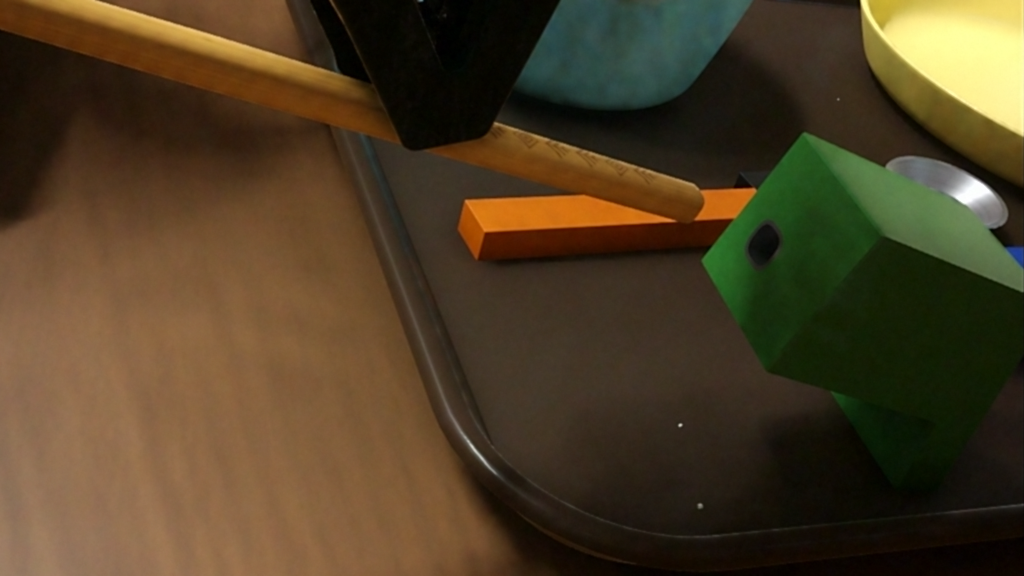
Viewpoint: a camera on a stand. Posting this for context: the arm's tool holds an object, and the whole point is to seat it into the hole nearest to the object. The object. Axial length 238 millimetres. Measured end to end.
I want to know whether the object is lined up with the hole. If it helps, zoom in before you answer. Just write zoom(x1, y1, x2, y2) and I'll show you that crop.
zoom(560, 70, 830, 340)
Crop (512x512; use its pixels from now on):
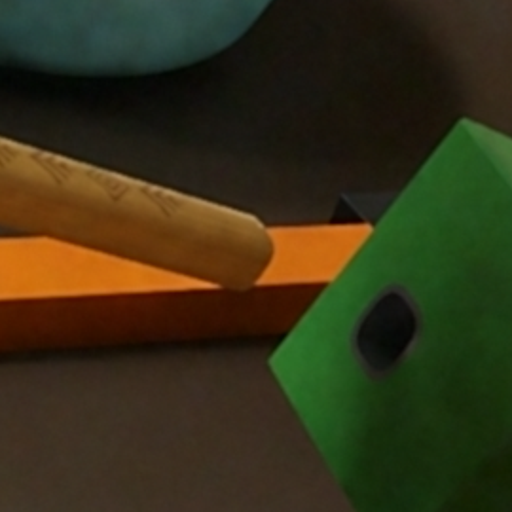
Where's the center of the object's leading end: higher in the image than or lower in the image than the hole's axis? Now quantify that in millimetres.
2 mm higher
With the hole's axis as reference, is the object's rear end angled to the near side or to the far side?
near side
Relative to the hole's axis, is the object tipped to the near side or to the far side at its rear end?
near side
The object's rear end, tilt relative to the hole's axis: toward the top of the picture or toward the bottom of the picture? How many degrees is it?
3.2 degrees down
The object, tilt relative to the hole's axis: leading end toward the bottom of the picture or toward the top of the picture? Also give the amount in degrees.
3.2 degrees up
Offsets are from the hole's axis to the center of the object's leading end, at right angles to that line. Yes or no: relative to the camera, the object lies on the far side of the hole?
No
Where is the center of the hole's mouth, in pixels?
(385, 332)
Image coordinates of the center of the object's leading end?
(251, 255)
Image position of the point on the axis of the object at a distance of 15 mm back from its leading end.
(143, 223)
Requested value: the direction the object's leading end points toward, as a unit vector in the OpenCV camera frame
[0.79, 0.17, 0.59]
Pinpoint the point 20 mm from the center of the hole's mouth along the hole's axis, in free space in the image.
(245, 279)
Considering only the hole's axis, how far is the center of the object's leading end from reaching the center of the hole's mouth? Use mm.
22 mm
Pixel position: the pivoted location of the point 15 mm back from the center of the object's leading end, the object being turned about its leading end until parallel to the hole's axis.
(136, 211)
